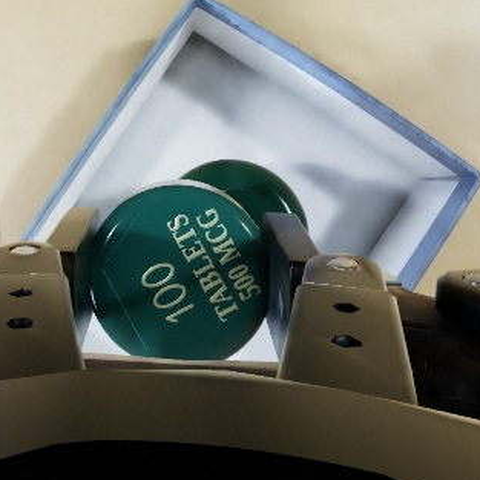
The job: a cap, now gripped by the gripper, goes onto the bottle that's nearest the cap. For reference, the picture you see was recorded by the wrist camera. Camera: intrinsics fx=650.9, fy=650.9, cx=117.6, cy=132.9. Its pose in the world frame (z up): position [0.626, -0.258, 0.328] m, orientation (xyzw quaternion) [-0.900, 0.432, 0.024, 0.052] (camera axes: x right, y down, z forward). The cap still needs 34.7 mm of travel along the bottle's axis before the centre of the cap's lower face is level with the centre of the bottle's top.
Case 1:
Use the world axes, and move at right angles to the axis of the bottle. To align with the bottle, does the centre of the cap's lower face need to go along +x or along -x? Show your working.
Move right ≈ 17.1 mm, along [0.63, -0.78, 0.00]
Move toward the bottom of the picture ≈ -1.2 mm, along [-0.78, -0.63, 0.00]
x: 17.1 × 0.63 + -1.2 × -0.78 = 11.7 mm
So: +x
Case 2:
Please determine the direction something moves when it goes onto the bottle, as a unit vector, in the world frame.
[0.00, 0.00, -1.00]
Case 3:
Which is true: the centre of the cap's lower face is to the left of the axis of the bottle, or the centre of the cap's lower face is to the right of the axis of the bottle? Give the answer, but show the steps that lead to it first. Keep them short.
Leading end at (179, 261), bottle at (238, 243)
Gap along the axis ≈ 34.7 mm
Pushed straight on, it lands at (178, 247)
Its miss has a component of 59.6 px left
Scale that way ≈ 3.48 px/mm
Offset = 59.6 / 3.48 = 17.1 mm
So: left
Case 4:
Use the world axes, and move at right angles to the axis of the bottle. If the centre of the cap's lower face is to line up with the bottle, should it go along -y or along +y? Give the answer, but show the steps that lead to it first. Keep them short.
Move right ≈ 17.1 mm, along [0.63, -0.78, 0.00]
Move toward the bottom of the picture ≈ -1.2 mm, along [-0.78, -0.63, 0.00]
y: 17.1 × -0.78 + -1.2 × -0.63 = -12.6 mm
So: -y
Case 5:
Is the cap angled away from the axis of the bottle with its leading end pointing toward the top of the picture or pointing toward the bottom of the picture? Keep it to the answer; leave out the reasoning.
up
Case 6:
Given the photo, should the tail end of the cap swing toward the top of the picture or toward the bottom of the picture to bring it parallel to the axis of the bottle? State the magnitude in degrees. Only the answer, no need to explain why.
up, 5°
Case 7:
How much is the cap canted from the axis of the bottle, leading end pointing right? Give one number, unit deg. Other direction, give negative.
1
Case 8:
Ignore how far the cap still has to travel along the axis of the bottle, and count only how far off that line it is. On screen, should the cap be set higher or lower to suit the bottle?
higher
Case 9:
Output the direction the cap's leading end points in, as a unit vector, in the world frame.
[0.08, 0.04, -1.00]
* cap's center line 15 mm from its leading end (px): (178, 276)
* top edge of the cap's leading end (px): (178, 178)
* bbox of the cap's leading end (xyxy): [97, 179, 263, 344]
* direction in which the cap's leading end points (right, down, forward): [0.10, -0.02, 0.99]
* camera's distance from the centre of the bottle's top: 19.4 cm
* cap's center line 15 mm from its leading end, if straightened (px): (179, 270)
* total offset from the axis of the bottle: 17.2 mm
